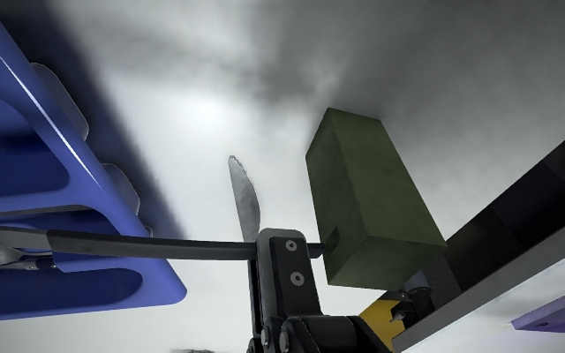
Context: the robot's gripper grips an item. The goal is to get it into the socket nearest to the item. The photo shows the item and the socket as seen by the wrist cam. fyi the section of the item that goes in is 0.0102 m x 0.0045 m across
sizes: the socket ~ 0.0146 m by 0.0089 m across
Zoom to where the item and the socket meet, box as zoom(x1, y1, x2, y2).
zoom(290, 180, 390, 280)
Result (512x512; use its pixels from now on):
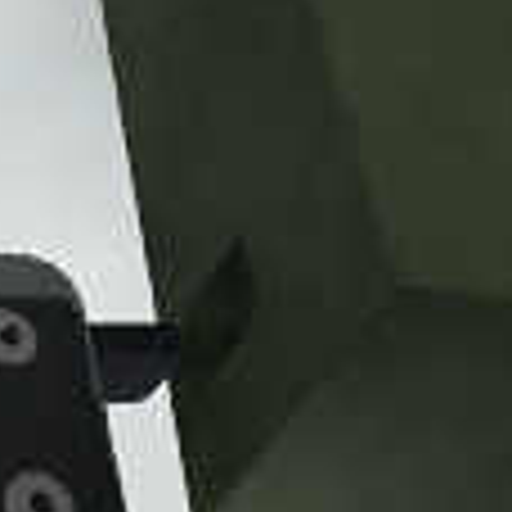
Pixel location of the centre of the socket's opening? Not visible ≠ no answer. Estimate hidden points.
(218, 315)
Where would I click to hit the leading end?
(168, 365)
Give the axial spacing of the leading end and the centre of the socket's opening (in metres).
0.0023 m
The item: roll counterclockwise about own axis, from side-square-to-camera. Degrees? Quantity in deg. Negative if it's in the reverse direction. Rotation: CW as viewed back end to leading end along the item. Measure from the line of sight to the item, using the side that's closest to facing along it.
31.6
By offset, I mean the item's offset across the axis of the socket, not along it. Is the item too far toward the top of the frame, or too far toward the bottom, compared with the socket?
Too far toward the bottom
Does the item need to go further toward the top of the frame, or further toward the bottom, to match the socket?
Further toward the top
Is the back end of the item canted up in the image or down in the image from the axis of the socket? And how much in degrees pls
down, 3.5 deg
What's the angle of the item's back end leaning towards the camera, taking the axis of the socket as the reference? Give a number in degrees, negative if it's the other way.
3.8
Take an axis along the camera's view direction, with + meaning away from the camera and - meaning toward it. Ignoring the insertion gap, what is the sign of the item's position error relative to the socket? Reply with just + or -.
+
